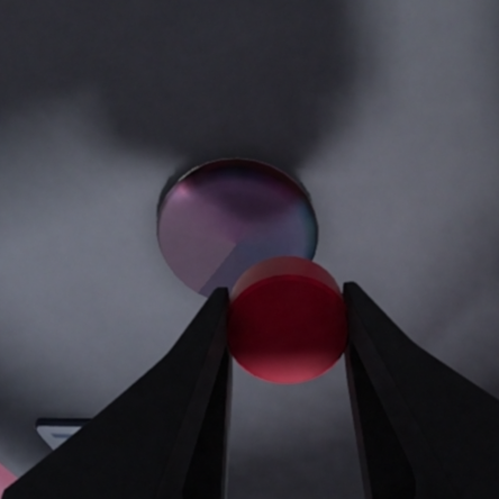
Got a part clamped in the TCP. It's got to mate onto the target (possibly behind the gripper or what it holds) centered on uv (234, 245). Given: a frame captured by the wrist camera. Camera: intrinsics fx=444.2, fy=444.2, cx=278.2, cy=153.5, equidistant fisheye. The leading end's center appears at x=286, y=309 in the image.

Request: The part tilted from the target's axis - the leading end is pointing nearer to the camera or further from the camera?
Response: Further
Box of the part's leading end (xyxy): [229, 255, 342, 356]
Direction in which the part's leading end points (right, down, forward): [-0.01, -0.10, 1.00]
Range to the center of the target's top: 14.6 cm
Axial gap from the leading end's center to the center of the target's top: 0.0334 m
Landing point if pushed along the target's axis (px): x=283, y=245
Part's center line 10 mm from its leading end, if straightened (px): x=287, y=334
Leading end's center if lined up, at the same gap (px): x=226, y=308
